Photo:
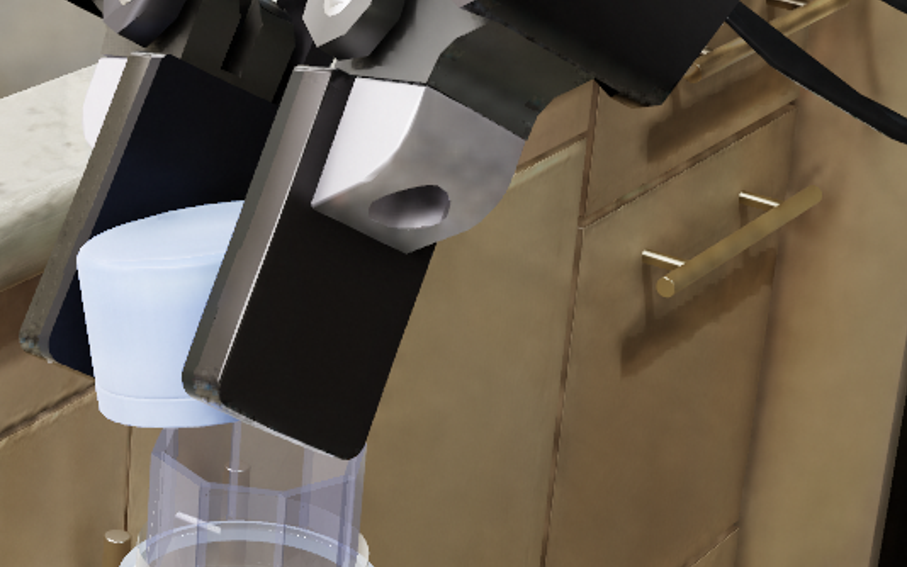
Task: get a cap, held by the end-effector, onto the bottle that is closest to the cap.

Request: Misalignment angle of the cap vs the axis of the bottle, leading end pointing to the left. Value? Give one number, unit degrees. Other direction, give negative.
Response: -12

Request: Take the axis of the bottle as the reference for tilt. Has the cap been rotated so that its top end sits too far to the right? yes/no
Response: no

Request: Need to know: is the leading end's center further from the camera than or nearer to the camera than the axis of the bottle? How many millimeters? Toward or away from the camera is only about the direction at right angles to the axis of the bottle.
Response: 5.0 mm further

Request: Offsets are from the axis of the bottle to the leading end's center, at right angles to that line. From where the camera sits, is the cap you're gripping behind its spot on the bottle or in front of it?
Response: Behind

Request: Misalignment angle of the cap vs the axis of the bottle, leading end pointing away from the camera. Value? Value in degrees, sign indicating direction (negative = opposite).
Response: -9

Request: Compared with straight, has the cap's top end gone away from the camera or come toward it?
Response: Away
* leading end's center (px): [231, 387]
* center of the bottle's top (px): [260, 448]
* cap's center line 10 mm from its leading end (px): [217, 302]
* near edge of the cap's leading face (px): [223, 425]
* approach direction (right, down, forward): [-0.07, 0.91, 0.40]
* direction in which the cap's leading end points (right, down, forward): [0.15, 0.96, 0.25]
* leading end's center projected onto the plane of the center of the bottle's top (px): [228, 427]
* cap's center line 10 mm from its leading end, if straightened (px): [236, 306]
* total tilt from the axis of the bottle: 15°
